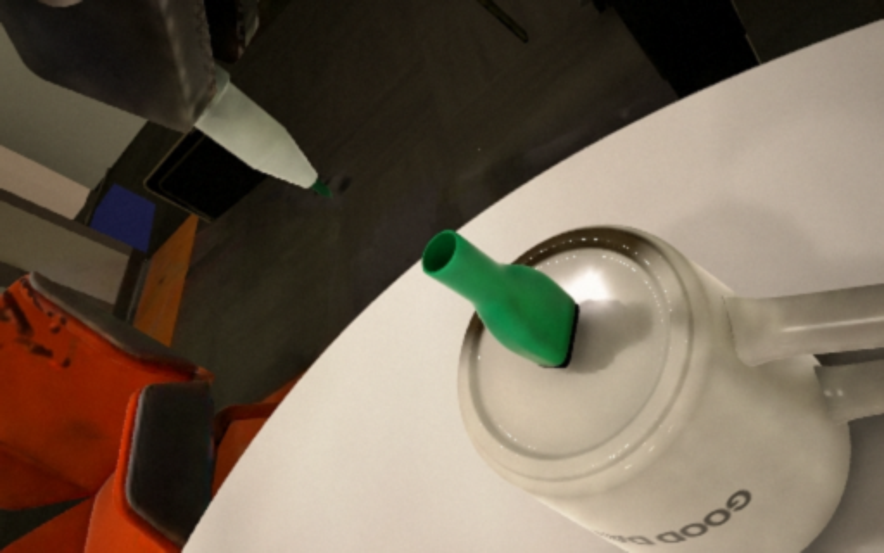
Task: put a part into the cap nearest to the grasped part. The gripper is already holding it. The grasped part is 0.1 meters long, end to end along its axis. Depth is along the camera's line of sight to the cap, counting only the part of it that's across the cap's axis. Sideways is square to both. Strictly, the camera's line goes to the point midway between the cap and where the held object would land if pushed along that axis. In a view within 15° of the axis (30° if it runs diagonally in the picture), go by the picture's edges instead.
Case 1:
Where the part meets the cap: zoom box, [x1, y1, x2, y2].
[160, 0, 490, 330]
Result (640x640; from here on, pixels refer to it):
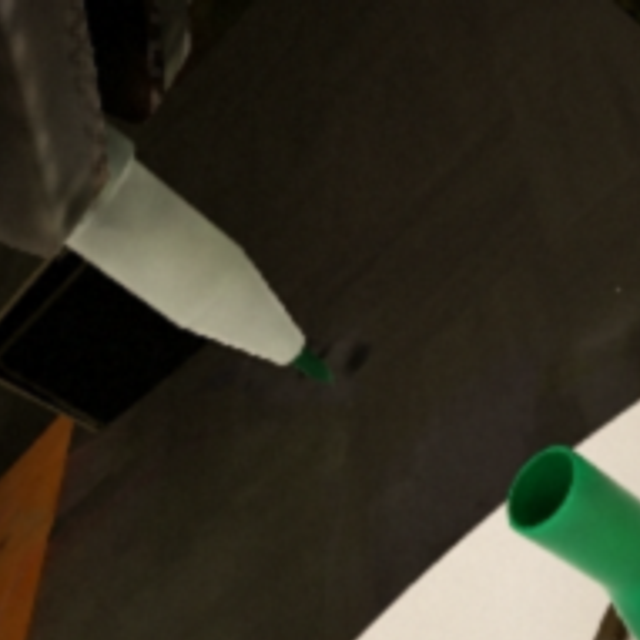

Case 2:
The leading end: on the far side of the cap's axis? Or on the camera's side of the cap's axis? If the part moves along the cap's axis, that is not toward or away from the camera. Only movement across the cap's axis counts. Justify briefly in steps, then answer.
Leading end at (336, 384), cap at (541, 488)
Gap along the axis ≈ 27.0 mm
Pushed straight in, it lands at (536, 515)
Its miss has a component of 10.9 px towards the camera
Scale that way ≈ 5.53 px/mm
Offset = 10.9 / 5.53 = 2.0 mm
Answer: camera's side

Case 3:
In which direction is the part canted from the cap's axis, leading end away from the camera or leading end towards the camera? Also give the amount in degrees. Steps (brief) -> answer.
If it were straight, the part would be seen about 66° from end-on
It's seen about 68° from end-on
Its back end leans 68 - 66 = 2° away from the camera, so its leading end points towards the camera
Answer: towards, 2°

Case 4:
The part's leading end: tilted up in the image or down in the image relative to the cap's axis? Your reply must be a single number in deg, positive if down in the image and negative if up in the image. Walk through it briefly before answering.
Leading end at (336, 384)
20 mm back along its center line: (148, 238)
If it were straight, that would be at (139, 254)
The difference has a component of 18.3 px up in the image
At about 12.52 px/mm, that's 18.3 / 12.52 = 1.5 mm
Its back end leans asin(1.5 / 20) = 4° that way, so its leading end points down in the image
Answer: 4

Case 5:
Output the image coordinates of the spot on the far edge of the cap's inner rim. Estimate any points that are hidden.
(520, 475)

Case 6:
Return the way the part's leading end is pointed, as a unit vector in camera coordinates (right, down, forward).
[0.64, 0.50, 0.58]
